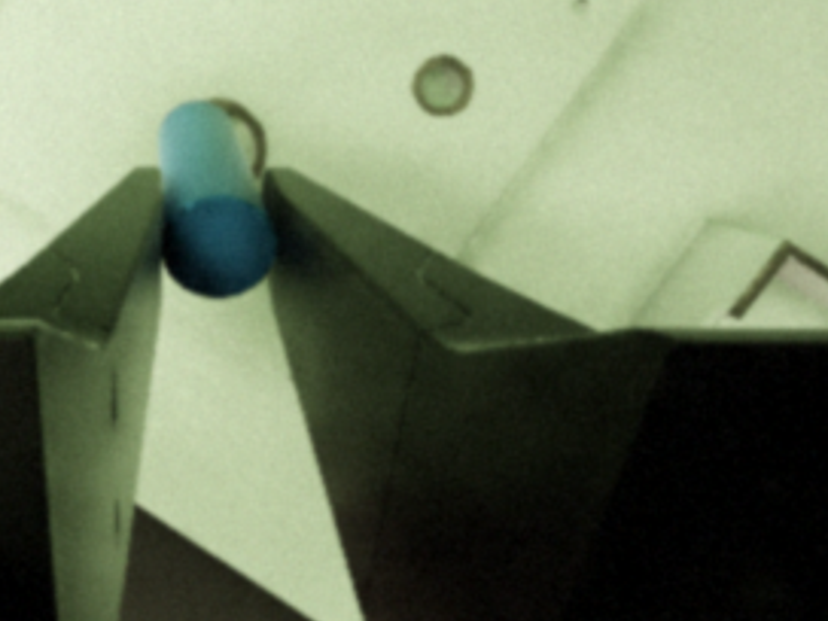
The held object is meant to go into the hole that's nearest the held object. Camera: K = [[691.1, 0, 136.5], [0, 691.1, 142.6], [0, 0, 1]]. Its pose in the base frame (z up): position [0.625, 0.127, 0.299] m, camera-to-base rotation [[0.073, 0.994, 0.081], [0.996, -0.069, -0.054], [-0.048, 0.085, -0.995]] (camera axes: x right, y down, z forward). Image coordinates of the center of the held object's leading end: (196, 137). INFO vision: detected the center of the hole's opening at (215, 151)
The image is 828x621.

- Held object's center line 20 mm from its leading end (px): (203, 172)
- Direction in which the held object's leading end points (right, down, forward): [0.02, -0.32, 0.95]
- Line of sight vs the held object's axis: 18 deg
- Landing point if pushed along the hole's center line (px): (195, 135)
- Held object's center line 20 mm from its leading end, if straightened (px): (201, 146)
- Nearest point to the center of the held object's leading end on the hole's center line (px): (217, 153)
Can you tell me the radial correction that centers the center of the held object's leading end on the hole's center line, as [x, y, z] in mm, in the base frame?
[3.7, 4.0, 0.0]
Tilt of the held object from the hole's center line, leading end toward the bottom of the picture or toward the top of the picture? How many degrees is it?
14 deg up
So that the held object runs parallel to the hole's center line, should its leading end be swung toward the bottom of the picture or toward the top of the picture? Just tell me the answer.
Down
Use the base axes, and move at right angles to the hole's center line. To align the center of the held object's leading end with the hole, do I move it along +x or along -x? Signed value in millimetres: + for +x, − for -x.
3.7
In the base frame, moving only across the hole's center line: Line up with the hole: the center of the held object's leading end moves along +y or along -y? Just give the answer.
+y
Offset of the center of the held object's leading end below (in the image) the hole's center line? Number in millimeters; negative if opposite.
-3.4
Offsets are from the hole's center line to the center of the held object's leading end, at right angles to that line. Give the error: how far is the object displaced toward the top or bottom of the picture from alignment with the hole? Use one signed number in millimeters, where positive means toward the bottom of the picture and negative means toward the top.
-3.4 mm
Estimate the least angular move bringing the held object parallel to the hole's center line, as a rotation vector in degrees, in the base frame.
[1, -14, 0]
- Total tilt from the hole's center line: 14 deg
